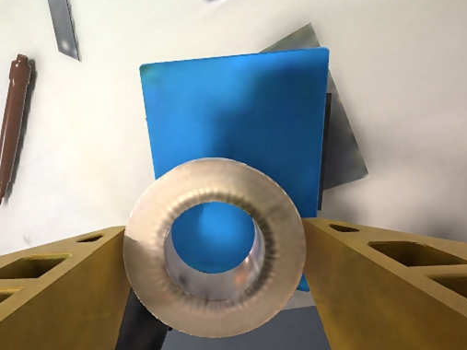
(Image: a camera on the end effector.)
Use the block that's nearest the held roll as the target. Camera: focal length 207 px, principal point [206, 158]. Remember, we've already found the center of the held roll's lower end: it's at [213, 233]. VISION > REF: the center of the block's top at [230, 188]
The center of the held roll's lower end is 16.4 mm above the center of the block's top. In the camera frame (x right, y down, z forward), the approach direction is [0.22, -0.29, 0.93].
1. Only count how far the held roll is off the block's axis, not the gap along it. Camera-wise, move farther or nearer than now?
Nearer

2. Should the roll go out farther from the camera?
No

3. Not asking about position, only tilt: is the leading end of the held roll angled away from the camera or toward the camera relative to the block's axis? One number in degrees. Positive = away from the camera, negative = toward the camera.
16.5

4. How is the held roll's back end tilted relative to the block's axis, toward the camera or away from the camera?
Toward

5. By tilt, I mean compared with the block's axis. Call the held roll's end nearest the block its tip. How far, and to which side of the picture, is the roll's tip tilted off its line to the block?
8.9° to the left

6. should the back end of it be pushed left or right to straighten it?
left

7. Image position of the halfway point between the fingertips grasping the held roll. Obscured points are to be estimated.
[213, 235]

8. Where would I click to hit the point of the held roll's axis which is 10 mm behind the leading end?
[214, 247]

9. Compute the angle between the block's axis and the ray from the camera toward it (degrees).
25.9 degrees

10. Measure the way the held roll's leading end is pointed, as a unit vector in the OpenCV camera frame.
[0.00, -0.06, 1.00]

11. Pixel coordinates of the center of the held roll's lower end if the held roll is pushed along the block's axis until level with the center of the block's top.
[220, 209]

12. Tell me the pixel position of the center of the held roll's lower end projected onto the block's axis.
[225, 208]
